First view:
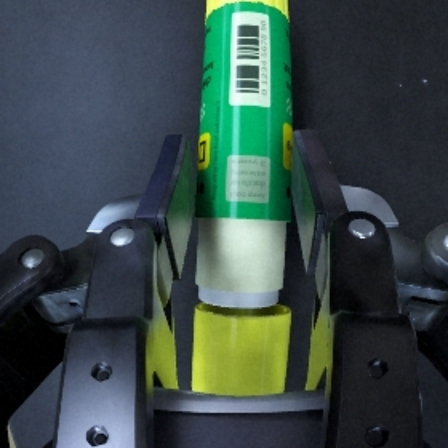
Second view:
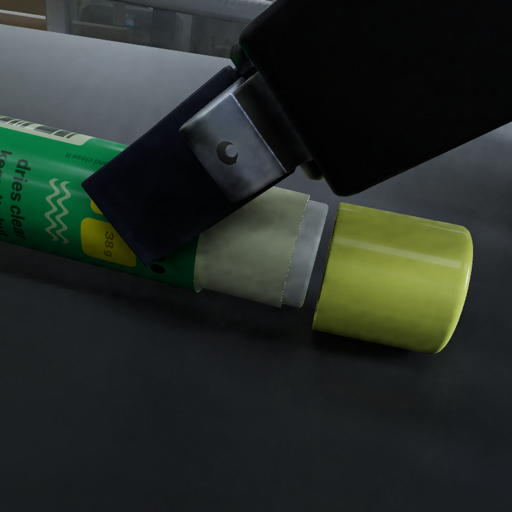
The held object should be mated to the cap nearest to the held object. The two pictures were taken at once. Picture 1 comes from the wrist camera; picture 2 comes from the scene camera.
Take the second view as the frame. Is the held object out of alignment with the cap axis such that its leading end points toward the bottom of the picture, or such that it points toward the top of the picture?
down
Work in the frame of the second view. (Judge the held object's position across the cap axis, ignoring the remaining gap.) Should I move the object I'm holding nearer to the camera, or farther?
I should move it farther.
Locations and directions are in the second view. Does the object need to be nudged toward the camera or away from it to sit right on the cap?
Away from it
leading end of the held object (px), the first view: x=238, y=300
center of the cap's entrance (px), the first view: x=243, y=307
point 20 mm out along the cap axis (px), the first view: x=246, y=246
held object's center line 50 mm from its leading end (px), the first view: x=245, y=142
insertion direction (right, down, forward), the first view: [-0.05, 0.98, -0.19]
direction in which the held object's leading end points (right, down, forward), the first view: [-0.05, 0.99, -0.14]
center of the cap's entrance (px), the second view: x=325, y=266
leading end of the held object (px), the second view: x=315, y=257
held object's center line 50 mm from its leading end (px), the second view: x=114, y=207
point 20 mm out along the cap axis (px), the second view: x=243, y=250
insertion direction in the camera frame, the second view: [0.97, 0.21, -0.11]
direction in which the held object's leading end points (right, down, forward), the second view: [0.96, 0.26, -0.10]
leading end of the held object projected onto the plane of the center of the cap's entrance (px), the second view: x=327, y=259
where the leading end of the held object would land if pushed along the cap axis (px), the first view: x=237, y=309
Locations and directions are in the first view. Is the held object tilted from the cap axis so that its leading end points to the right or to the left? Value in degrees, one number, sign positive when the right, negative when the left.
-1
